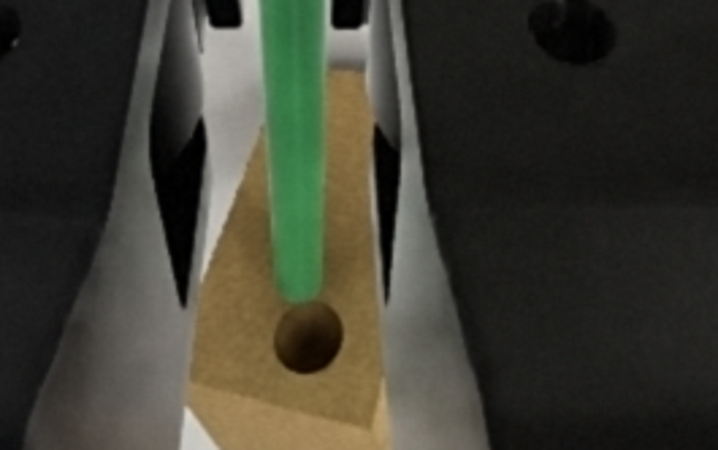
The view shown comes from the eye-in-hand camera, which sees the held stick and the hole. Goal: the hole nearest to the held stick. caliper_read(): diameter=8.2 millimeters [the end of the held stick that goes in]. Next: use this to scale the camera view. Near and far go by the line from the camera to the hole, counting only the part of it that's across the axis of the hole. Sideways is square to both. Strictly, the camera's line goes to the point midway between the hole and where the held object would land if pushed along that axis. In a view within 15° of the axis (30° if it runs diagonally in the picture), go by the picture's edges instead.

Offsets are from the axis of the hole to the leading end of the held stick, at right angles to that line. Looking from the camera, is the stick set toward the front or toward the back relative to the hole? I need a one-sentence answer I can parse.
It is set toward the back.
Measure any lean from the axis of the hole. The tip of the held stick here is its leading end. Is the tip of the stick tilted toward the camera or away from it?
away
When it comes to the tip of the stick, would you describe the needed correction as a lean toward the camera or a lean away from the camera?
Toward
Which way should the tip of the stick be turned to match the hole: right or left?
Right
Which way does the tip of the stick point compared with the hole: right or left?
Left
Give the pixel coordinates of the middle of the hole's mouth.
(308, 336)
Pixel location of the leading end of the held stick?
(298, 278)
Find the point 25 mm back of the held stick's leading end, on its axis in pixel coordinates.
(297, 204)
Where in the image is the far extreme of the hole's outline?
(292, 306)
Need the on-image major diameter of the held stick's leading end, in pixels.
49 px
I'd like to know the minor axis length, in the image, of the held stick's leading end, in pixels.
47 px
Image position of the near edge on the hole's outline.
(324, 368)
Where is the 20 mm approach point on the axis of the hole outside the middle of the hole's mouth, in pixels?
(273, 272)
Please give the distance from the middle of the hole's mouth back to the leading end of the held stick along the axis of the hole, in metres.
0.005 m
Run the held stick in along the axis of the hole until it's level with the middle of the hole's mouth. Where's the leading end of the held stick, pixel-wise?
(305, 292)
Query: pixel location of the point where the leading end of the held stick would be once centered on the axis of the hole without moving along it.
(300, 322)
